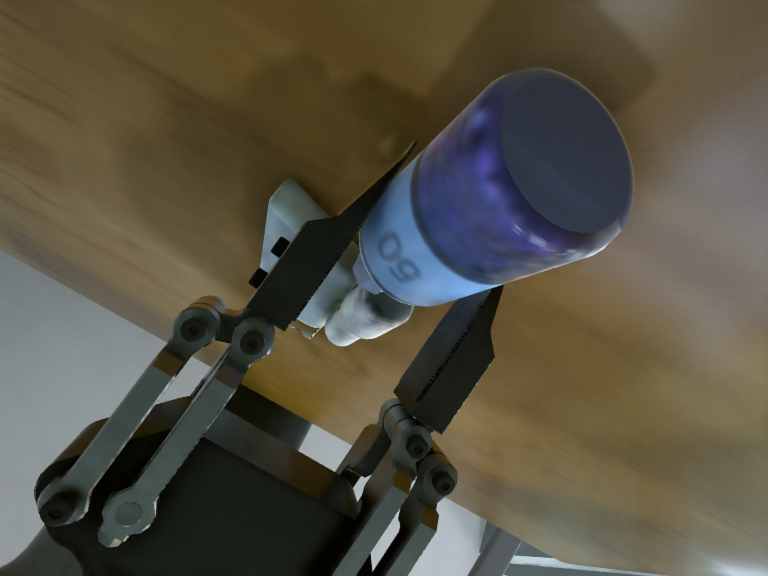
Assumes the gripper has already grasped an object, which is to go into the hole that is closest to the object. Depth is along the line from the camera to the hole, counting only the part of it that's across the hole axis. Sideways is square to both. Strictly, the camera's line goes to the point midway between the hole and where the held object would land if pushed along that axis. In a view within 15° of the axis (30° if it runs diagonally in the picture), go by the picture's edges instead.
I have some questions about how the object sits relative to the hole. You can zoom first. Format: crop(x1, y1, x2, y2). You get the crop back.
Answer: crop(270, 130, 480, 340)
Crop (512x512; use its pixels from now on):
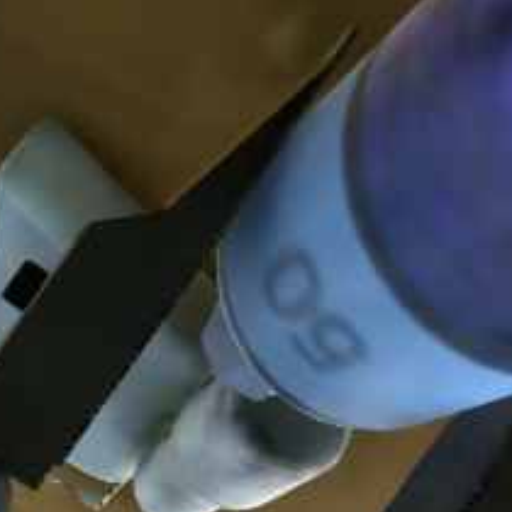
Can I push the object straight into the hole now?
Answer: No. Tilt the object's back end 4° toward the top of the picture and 10° further from the camera, pivoting on its leading end. Shift the object 11 mm toward the bottom of the picture and 3 mm further from the camera. Then slide it straight in.
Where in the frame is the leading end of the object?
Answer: [255, 344]
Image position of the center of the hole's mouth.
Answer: [295, 406]
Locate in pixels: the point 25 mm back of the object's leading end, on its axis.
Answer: [325, 302]
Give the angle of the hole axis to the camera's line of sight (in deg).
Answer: 36
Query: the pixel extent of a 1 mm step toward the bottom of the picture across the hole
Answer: 6.3
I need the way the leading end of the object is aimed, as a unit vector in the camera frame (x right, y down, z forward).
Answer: [-0.39, 0.19, 0.90]
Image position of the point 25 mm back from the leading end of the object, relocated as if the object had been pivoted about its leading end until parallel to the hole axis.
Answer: [341, 277]
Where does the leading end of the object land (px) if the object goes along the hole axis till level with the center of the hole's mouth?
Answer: [241, 356]
